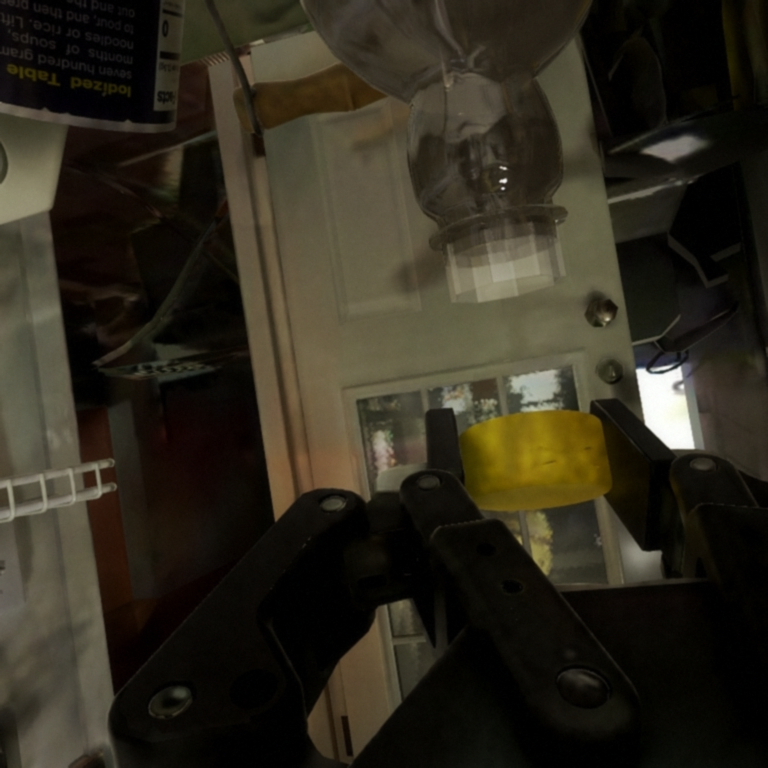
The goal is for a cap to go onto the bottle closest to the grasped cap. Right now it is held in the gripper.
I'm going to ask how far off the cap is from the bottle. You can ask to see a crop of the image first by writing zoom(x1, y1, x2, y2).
zoom(310, 260, 660, 610)
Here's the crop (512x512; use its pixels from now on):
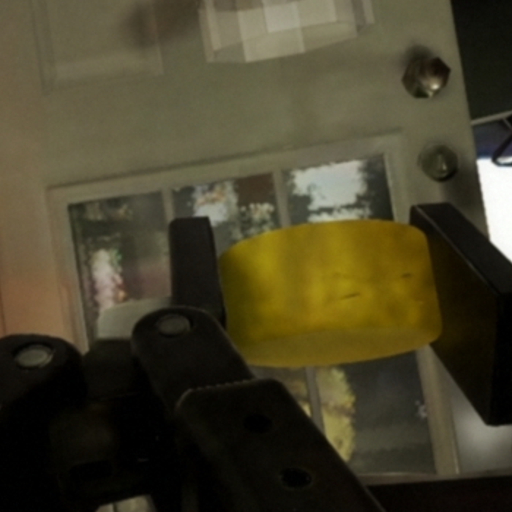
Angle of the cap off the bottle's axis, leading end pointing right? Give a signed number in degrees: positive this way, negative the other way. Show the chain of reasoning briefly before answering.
Leading end at (319, 252)
10 mm back along its center line: (328, 310)
If it were straight, that would be at (329, 311)
The difference has a component of 1.0 px left
At about 6.2 px/mm, that's 1.0 / 6.2 = 0.2 mm
Its back end leans asin(0.2 / 10) = 1° that way, so its leading end points right
So: 1
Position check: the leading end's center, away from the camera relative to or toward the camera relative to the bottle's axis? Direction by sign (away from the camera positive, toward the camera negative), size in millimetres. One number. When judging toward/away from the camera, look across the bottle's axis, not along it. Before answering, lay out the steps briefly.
Leading end at (319, 252), bottle at (288, 44)
Gap along the axis ≈ 35.7 mm
Pushed straight on, it lands at (284, 42)
Its miss has a component of 2.3 px toward the camera
Scale that way ≈ 0.95 px/mm
Offset = 2.3 / 0.95 = 2.4 mm
So: -2.4
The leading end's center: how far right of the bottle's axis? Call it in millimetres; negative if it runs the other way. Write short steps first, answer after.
Leading end at (319, 252), bottle at (288, 44)
Gap along the axis ≈ 35.7 mm
Pushed straight on, it lands at (284, 42)
Its miss has a component of 3.7 px left
Scale that way ≈ 6.01 px/mm
Offset = 3.7 / 6.01 = 0.6 mm
So: -0.6
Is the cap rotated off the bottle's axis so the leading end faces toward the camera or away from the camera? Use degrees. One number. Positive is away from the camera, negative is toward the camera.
19
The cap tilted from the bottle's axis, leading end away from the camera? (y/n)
Yes
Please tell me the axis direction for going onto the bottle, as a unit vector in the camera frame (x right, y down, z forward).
[-0.15, -0.99, 0.05]
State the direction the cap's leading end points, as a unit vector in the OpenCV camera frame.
[-0.06, -0.93, 0.36]
